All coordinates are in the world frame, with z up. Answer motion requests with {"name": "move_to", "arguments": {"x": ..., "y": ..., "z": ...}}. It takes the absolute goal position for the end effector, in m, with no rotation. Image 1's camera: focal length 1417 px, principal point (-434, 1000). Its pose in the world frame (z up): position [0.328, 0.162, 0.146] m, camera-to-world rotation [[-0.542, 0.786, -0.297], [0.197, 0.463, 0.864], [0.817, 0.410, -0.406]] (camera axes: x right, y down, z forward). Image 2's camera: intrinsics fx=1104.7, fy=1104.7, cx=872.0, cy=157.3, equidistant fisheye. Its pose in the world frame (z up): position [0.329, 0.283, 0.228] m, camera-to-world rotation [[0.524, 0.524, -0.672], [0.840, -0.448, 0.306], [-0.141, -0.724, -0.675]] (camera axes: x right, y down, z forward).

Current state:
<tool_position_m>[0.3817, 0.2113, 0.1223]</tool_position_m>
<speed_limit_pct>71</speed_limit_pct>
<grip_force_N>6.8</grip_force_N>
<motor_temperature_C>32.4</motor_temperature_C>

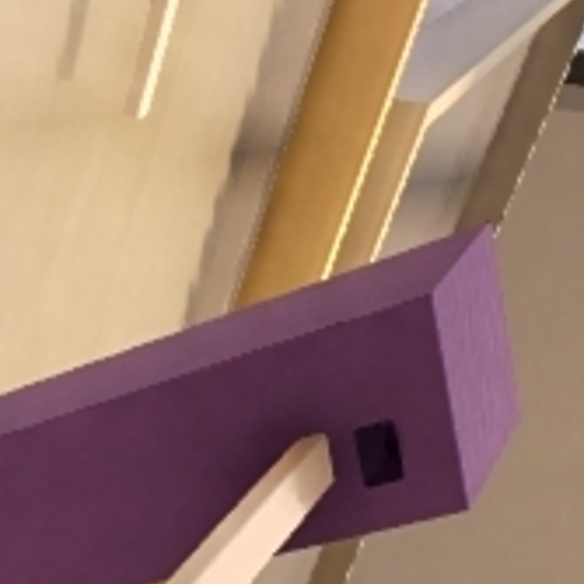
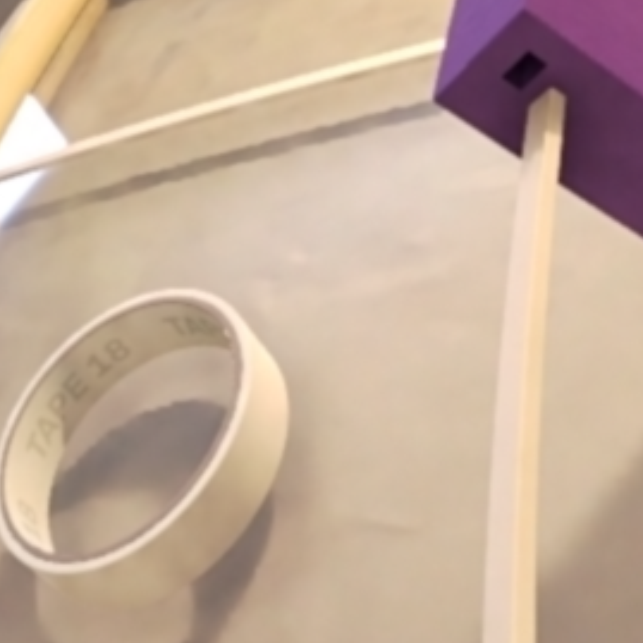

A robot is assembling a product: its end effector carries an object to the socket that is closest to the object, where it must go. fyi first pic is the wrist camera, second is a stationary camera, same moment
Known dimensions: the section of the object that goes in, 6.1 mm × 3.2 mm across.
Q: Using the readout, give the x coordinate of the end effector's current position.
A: 0.3817 m
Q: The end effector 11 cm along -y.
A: {"name": "move_to", "arguments": {"x": 0.3817, "y": 0.1013, "z": 0.1223}}
